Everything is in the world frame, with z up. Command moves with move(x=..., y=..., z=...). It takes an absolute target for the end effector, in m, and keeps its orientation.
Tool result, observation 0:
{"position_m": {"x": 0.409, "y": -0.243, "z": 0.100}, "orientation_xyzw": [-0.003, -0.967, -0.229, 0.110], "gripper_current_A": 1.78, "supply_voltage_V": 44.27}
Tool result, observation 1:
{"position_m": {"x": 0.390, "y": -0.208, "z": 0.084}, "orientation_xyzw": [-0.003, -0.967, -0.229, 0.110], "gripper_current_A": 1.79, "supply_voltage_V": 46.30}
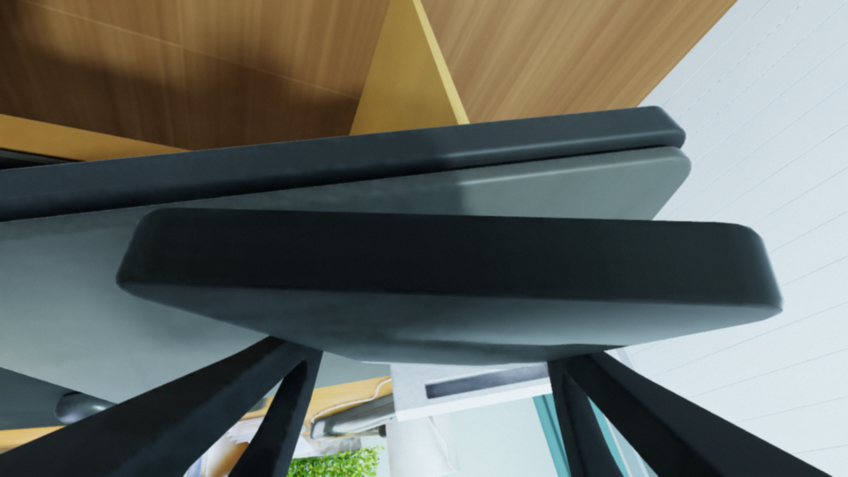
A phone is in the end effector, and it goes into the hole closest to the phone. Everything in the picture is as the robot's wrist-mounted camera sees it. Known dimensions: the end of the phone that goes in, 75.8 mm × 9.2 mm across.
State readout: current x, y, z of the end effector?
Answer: {"x": 0.390, "y": -0.208, "z": 0.084}

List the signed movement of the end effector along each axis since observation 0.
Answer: {"x": -0.019, "y": 0.035, "z": -0.016}

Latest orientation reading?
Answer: [-0.003, -0.967, -0.229, 0.110]

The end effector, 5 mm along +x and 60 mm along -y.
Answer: move(x=0.395, y=-0.268, z=0.084)
